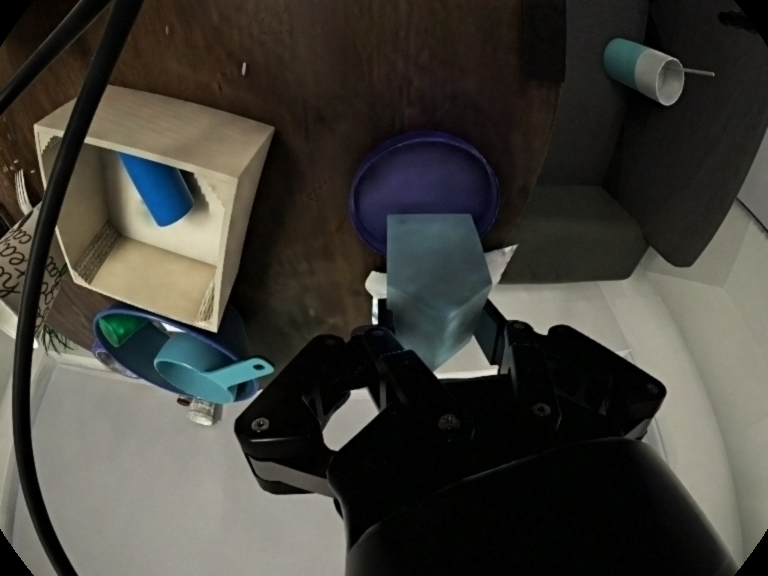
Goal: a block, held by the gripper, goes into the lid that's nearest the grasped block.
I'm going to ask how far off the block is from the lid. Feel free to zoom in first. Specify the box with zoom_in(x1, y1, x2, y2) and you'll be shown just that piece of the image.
zoom_in(240, 70, 630, 460)
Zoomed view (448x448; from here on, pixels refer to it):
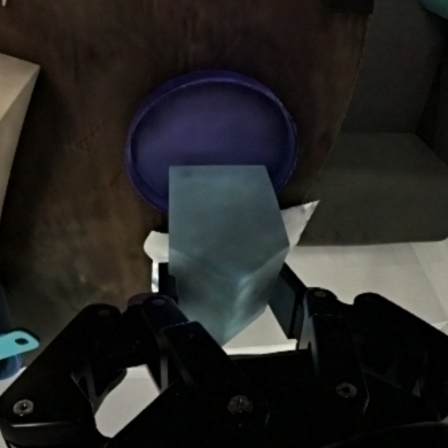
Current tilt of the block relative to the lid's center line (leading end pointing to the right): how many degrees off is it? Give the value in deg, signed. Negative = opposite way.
0
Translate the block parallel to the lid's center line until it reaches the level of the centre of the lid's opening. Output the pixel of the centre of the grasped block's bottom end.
[210, 186]
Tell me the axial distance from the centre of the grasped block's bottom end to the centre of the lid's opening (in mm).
12.8
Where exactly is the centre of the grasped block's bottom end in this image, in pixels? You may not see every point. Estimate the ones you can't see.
[213, 201]
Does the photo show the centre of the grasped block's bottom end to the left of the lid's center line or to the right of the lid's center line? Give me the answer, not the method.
left
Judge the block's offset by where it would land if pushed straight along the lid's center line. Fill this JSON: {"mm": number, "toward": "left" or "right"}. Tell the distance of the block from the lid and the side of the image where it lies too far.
{"mm": 4.6, "toward": "left"}
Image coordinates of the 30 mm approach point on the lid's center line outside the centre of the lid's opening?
[222, 197]
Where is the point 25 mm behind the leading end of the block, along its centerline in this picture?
[219, 235]
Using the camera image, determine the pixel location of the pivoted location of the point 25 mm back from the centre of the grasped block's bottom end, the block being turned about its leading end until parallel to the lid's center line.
[219, 235]
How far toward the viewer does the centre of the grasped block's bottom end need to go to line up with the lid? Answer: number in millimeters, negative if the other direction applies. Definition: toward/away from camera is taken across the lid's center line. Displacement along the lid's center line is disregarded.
17.7
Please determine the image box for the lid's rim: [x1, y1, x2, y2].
[128, 81, 295, 221]
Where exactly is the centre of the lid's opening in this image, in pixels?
[214, 160]
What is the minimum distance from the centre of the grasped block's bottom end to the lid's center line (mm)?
18.3
